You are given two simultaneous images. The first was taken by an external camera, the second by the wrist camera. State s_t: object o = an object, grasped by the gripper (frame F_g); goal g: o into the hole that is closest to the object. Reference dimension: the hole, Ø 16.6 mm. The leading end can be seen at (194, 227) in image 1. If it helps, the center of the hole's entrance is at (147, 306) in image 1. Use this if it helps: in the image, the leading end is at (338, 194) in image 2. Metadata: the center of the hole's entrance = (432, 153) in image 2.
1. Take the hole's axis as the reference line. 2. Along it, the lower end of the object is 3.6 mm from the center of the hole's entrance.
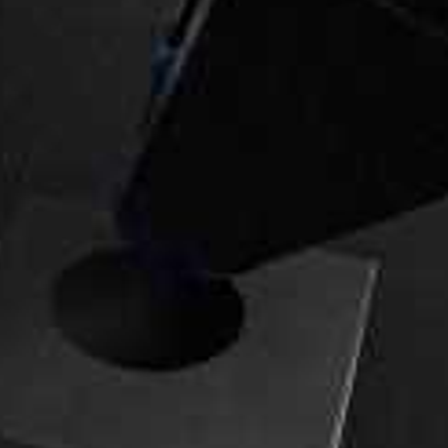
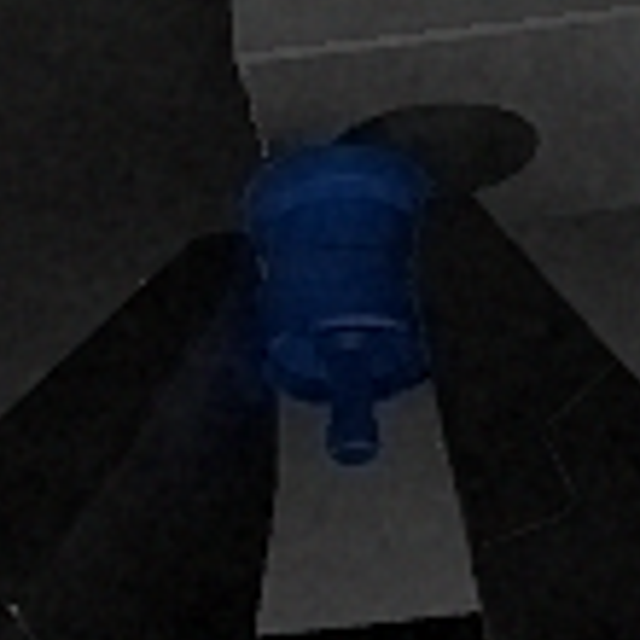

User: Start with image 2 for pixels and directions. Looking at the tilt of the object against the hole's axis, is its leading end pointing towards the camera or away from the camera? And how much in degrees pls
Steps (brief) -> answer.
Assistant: If it were straight, the object would be seen about 64° from end-on
It's seen about 57° from end-on
Its rear end leans 64 - 57 = 7° towards the camera, so its leading end points away from the camera
Answer: Away, 7 degrees

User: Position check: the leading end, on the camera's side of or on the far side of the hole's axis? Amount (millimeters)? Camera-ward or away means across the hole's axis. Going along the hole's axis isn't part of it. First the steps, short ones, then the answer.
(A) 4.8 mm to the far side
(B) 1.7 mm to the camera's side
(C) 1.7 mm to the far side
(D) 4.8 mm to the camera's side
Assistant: Image 2: leading end at (338, 194), hole at (432, 153)
Image 1: leading end at (194, 227), hole at (147, 306)
Let g be the gap along the axis, d the offset away from image 2's camera, and s the offset to the right in image 2
s ≈ -7.5 mm
In image 2 it looks 2.4 mm out along the axis: 0.89 g + 0.45 d + 0.01 s = 2.4
In image 1 it looks 3.3 mm across the axis (right is positive): -0.98 d - 0.22 s = 3.3
Solving: g = 3.6 mm, d = -1.7 mm
Answer: B

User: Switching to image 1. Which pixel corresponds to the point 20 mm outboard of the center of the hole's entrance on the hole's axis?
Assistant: (167, 105)

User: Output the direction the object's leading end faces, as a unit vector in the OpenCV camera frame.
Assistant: [-0.18, 0.71, 0.68]

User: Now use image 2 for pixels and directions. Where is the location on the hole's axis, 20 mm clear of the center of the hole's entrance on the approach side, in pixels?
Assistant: (457, 393)

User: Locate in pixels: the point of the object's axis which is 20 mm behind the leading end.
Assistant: (352, 427)

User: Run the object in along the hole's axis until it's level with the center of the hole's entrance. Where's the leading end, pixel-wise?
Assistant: (335, 152)

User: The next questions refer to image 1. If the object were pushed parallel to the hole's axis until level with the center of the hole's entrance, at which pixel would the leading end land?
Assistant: (190, 260)
